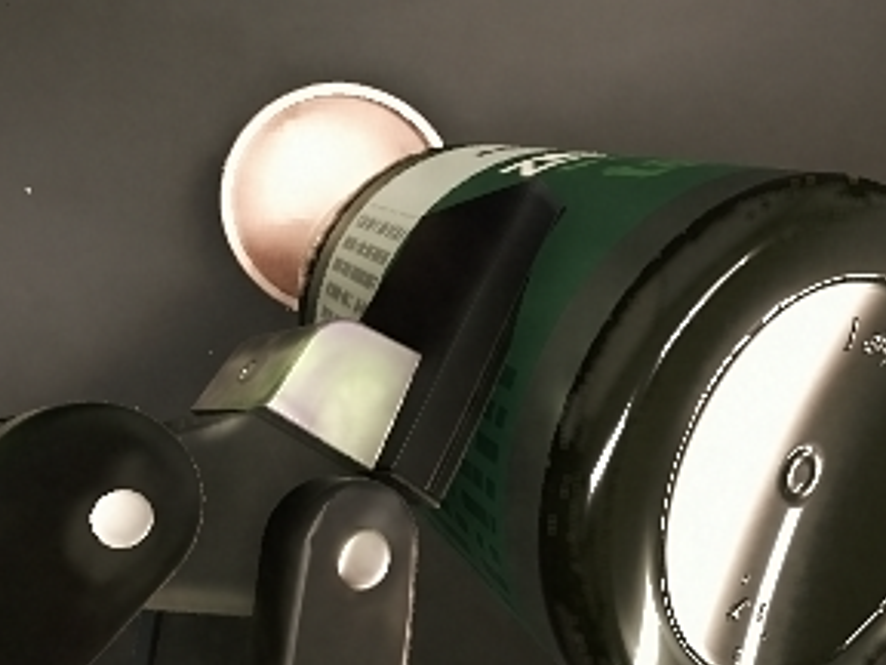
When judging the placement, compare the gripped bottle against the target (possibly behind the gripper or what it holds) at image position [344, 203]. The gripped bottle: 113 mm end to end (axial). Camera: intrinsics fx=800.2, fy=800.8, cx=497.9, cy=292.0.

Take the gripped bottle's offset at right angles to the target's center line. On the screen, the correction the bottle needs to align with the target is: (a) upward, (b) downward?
(a) upward

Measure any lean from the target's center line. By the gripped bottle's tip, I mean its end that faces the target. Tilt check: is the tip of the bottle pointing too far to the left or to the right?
left

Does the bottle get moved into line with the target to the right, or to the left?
left

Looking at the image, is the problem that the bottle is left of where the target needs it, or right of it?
It's right of it.

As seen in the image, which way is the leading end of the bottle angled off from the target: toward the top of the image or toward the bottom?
top

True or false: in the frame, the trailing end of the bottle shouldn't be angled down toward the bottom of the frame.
True

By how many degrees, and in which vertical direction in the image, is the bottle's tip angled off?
4° up
